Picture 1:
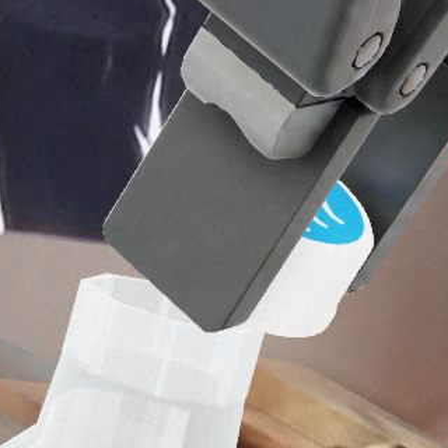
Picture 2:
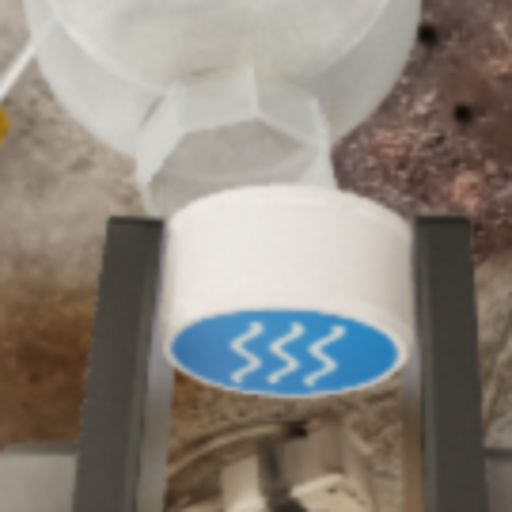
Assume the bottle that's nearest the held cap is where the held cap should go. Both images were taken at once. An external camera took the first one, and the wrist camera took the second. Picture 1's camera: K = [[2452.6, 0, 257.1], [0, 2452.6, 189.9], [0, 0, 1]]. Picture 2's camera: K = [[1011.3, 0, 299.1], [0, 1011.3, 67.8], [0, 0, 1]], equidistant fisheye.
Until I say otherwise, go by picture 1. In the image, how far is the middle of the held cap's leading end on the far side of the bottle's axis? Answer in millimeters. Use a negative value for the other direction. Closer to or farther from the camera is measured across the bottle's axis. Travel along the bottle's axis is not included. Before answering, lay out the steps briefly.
Picture 1: leading end at x=232, y=263, bottle at x=173, y=303
Picture 2: leading end at x=288, y=251, bottle at x=238, y=193
Let g be the gap along the axis, d the offset away from picture 1's camera, and s the offset to the right in picture 1
s ≈ 6.3 mm
In picture 1 it looks 7.4 mm out along the axis: 0.98 g + 0.19 d = 7.4
In picture 2 it looks 5.5 mm across the axis (right is positive): 0.91 d + 0.42 s = 5.5
Solving: g = 6.9 mm, d = 3.1 mm
Final answer: +3.1
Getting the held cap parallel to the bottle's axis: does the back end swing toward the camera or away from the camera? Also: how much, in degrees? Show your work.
If it were straight, the held cap would be seen about 80° from end-on
It's seen about 65° from end-on
Its back end leans 80 - 65 = 15° toward the camera, so its leading end points away from the camera
Final answer: away, 15°
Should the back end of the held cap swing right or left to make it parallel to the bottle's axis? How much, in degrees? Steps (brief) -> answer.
Leading end at x=232, y=263
10 mm back along its center line: x=266, y=207
If it were straight, that would be at x=251, y=194
The difference has a component of 17.9 px right
At about 7.28 px/mm, that's 17.9 / 7.28 = 2.5 mm
Its back end leans asin(2.5 / 10) = 14° that way, so its leading end points left
Final answer: left, 14°
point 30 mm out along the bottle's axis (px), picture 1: x=230, y=93
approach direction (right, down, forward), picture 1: [-0.26, 0.95, 0.14]
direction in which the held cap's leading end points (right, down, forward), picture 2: [0.02, -0.78, 0.62]
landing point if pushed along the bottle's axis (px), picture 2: x=283, y=216
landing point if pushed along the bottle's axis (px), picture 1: x=219, y=311
